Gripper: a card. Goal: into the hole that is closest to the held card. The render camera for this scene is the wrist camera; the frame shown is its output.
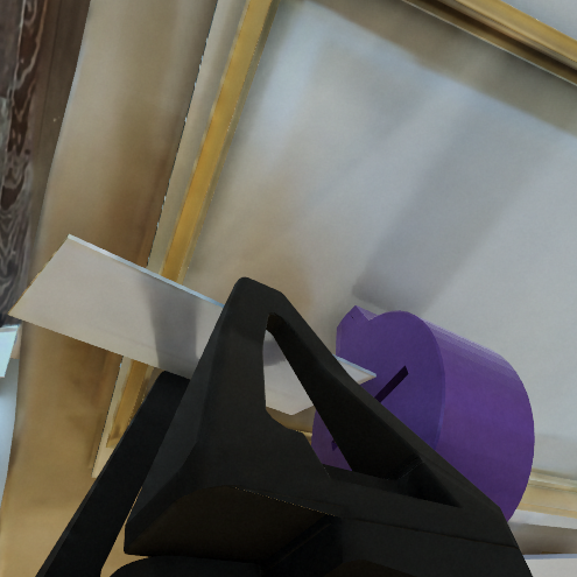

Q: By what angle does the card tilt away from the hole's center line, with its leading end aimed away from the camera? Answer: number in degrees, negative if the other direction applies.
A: +10
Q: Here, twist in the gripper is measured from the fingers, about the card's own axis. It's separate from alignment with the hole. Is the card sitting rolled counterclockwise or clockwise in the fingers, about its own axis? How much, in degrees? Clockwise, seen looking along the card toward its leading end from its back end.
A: Clockwise, 16 degrees
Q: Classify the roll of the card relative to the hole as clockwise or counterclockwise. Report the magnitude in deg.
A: Clockwise, 17 degrees
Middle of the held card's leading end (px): [331, 396]
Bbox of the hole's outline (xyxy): [331, 364, 408, 451]
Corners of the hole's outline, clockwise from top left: [405, 364], [408, 373], [332, 451], [331, 442]
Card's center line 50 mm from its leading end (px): [201, 344]
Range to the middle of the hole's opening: 17.9 cm
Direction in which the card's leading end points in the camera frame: [0.76, 0.43, 0.49]
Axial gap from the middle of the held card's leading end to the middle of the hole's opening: 14.4 mm
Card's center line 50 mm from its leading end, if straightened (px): [190, 346]
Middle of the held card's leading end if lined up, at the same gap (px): [332, 397]
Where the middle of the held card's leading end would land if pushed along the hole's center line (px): [366, 408]
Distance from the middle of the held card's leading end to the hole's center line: 0.8 mm
